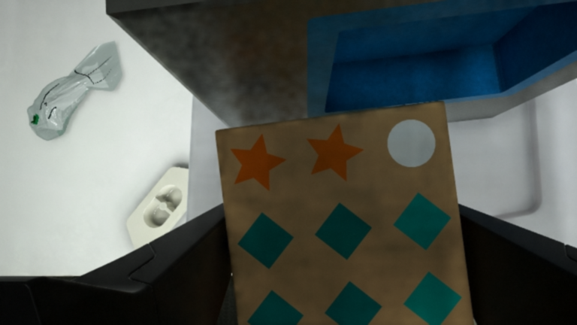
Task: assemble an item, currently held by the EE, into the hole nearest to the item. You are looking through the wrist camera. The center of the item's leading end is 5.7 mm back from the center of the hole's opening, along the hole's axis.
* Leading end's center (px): (321, 126)
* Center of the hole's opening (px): (444, 71)
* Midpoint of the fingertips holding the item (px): (329, 219)
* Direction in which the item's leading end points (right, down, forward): [-0.12, -0.99, 0.02]
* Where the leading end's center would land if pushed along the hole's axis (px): (319, 109)
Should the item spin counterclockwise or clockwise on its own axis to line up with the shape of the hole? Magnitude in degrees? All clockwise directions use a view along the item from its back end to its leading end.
Counterclockwise, 1 degree
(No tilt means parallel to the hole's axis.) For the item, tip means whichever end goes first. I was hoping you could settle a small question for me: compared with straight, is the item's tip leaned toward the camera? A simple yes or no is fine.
Yes
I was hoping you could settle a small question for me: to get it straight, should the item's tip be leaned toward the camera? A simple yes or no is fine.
No
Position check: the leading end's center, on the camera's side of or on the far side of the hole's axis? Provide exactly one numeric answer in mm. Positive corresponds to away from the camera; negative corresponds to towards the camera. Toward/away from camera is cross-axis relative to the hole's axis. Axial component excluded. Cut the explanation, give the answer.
17
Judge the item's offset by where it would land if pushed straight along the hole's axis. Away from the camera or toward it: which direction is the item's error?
Away from the camera.
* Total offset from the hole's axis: 40 mm
